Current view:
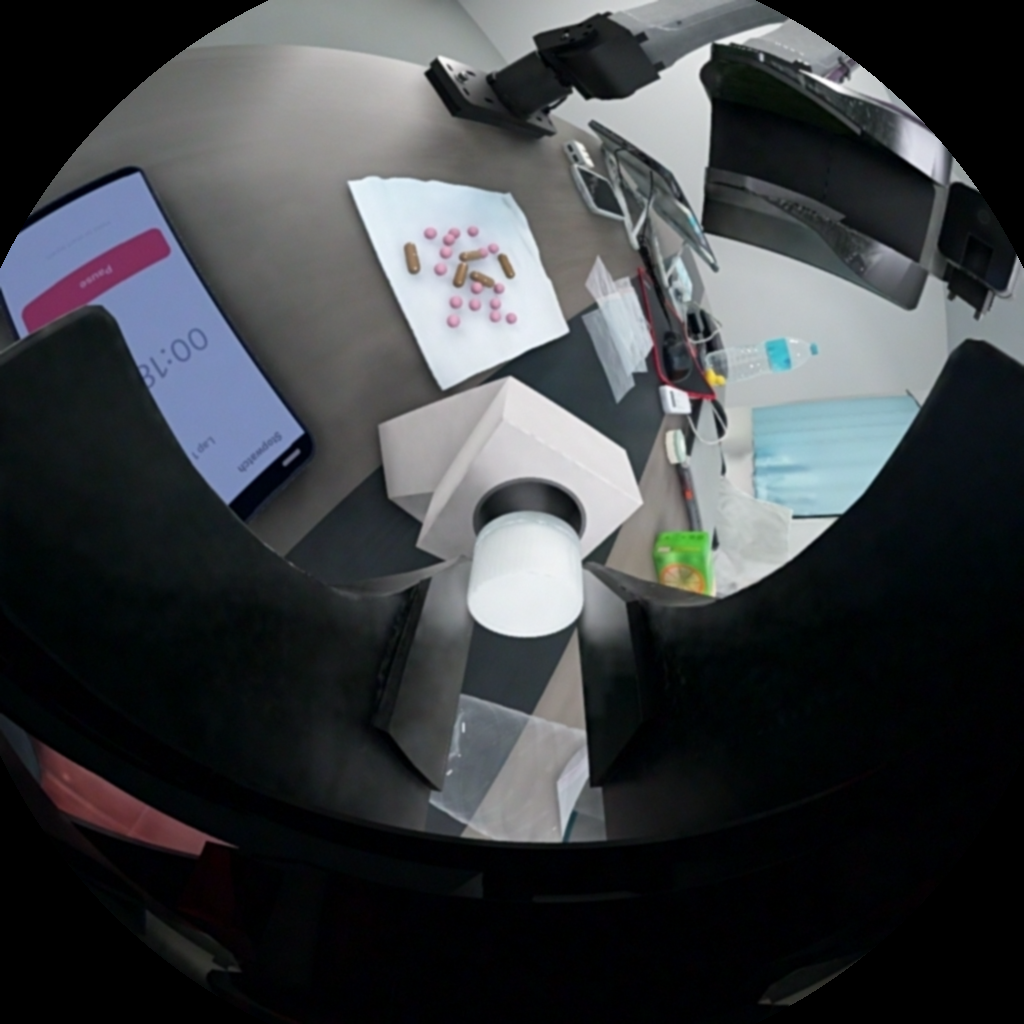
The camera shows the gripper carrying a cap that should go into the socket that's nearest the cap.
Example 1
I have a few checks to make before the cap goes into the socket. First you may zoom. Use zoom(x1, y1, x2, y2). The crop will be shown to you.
zoom(410, 450, 650, 690)
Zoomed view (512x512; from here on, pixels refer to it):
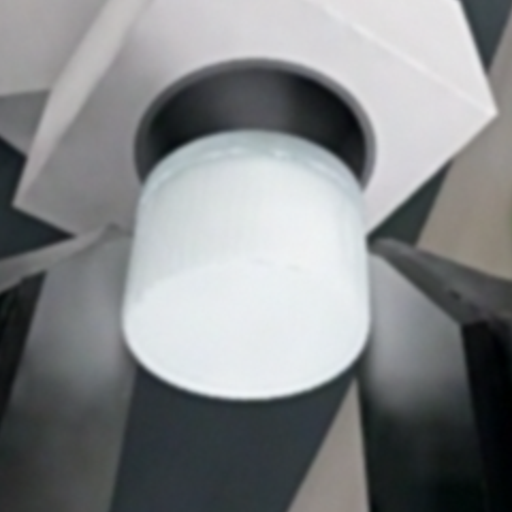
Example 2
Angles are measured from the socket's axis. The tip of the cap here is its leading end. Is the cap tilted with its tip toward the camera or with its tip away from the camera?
It's tilted 1.8° with its tip toward the camera.
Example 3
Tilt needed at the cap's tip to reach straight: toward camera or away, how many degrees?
Away, 1.8°
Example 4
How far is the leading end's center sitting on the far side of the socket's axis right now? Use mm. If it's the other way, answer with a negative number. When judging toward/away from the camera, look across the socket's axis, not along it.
3.4
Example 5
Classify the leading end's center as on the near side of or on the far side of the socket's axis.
Far side
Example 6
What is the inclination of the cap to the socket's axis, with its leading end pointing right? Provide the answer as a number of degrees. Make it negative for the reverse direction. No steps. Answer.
-0.1
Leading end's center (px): (250, 216)
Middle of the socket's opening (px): (254, 159)
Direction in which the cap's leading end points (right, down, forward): [0.06, -0.66, 0.75]
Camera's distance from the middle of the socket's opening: 12.1 cm
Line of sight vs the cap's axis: 47.1°
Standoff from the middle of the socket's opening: 8.3 mm
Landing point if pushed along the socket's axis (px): (252, 176)
